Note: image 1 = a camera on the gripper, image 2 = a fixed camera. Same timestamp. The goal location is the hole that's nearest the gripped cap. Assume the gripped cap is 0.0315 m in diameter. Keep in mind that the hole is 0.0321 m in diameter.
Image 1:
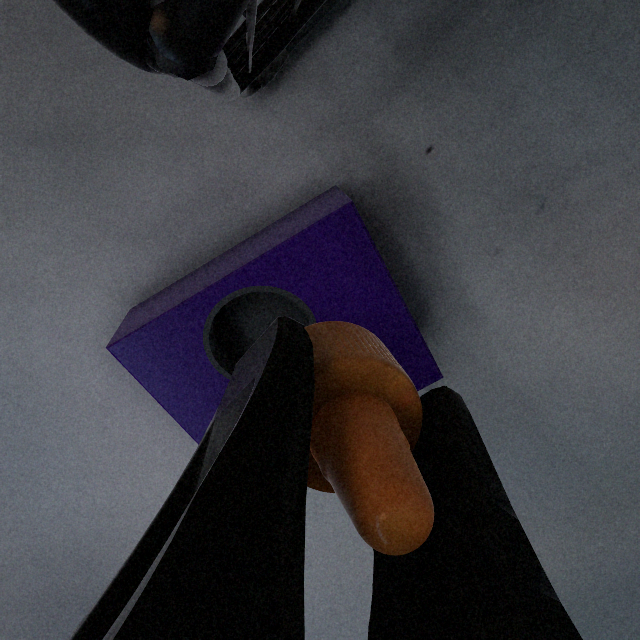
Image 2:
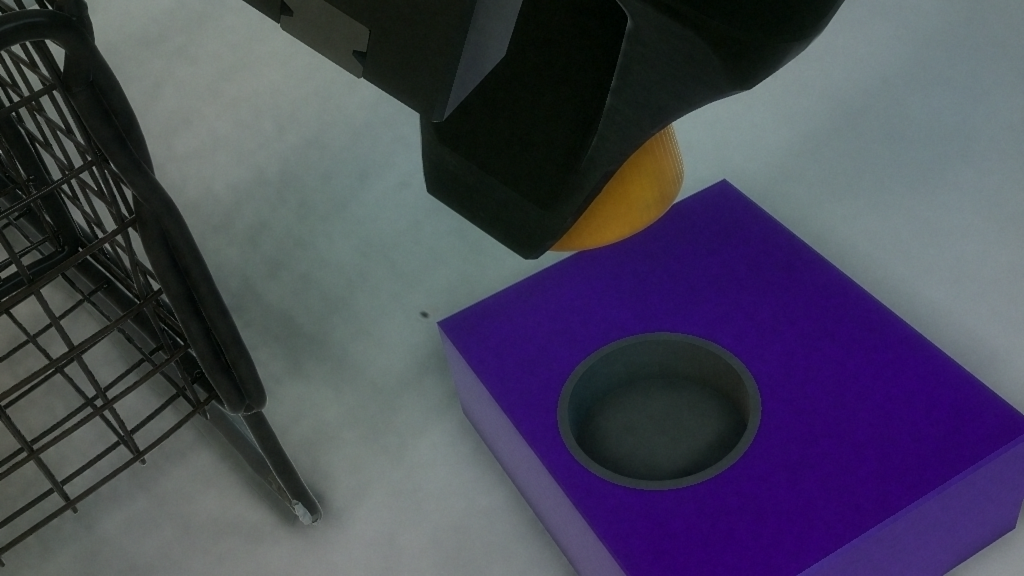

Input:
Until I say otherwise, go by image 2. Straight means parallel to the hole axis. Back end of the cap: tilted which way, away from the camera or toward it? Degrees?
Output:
Away from the camera, 5°

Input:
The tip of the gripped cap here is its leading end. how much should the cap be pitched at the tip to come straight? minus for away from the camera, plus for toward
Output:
-5°

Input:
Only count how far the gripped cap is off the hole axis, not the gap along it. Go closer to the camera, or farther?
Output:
Closer.

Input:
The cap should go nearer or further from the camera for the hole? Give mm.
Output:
Nearer, 15 mm.

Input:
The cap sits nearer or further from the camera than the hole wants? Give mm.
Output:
Further, 15 mm.

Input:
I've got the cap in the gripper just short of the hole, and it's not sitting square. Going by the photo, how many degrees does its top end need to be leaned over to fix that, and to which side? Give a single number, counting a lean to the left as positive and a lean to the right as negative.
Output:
-7°

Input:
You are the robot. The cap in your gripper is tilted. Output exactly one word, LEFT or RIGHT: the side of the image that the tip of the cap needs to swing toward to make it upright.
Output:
LEFT

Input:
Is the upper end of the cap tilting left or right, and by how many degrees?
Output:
Left, 7 degrees

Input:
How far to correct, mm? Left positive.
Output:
-7 mm

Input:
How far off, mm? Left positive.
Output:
7 mm

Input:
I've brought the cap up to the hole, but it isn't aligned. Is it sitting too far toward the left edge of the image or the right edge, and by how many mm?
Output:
The left edge, 7 mm
